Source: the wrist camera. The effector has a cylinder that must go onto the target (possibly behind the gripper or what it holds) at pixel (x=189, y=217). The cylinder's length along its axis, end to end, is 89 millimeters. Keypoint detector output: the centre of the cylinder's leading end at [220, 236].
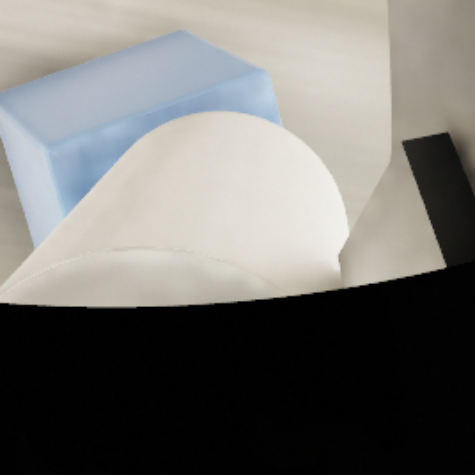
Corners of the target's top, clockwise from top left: [44, 148], [271, 67], [323, 280], [108, 365]
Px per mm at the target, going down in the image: 7.9
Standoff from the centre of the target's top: 10 mm
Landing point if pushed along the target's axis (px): [190, 213]
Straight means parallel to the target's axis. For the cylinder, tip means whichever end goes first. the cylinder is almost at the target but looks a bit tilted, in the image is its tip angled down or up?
its tip is angled down.
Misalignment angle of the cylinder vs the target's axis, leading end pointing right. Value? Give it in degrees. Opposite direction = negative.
24.0
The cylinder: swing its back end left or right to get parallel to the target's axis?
Right
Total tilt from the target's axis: 25.4°
